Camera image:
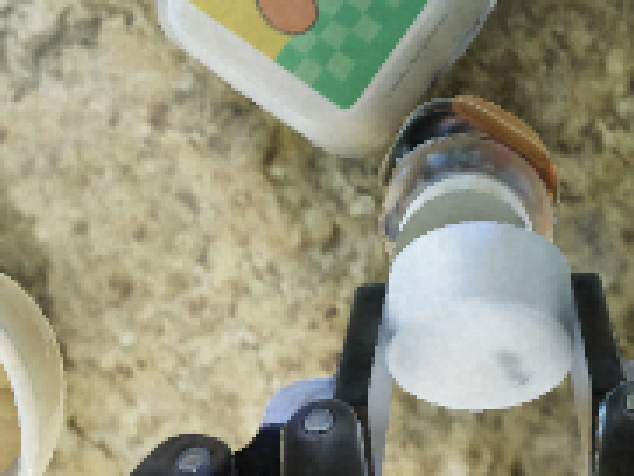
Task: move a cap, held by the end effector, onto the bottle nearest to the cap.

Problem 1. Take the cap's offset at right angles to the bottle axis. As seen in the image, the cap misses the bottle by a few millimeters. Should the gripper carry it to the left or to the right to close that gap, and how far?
To the left, 4.1 mm
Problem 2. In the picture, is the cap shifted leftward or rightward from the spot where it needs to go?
It's shifted rightward.
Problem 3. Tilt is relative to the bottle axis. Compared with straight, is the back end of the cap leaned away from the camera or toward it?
Away from the camera
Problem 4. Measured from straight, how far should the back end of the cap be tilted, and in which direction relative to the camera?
34°, toward the camera
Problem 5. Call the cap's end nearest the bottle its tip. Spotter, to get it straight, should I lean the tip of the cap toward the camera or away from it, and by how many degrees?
Away from the camera, 34°
